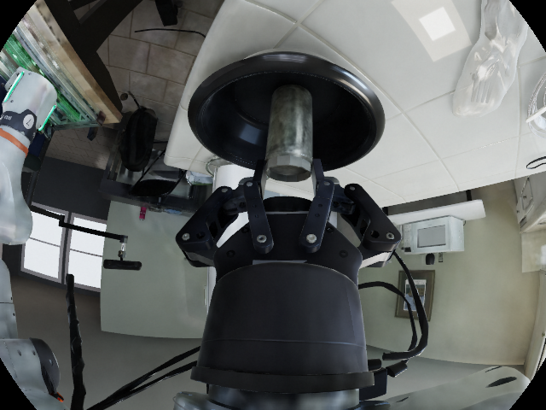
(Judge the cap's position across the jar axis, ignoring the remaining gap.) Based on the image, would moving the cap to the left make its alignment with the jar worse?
No
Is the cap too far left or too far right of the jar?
right
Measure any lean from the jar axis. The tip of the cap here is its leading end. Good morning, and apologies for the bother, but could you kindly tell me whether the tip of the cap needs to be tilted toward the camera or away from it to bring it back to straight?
Toward
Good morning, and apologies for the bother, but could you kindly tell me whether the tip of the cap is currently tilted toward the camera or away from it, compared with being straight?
Away
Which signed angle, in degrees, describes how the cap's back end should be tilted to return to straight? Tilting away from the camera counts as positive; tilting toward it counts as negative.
+2.2°
